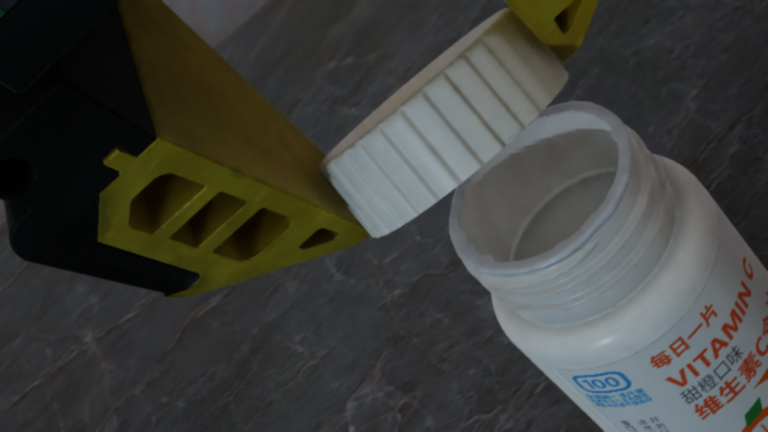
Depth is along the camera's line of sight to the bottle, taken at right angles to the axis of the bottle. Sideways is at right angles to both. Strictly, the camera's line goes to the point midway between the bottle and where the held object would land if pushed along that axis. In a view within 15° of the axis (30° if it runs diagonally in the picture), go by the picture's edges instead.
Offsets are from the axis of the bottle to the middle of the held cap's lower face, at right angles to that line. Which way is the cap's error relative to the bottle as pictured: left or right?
Left

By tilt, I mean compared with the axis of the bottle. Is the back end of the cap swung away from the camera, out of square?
Yes

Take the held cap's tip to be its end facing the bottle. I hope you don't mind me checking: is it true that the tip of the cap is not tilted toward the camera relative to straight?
No
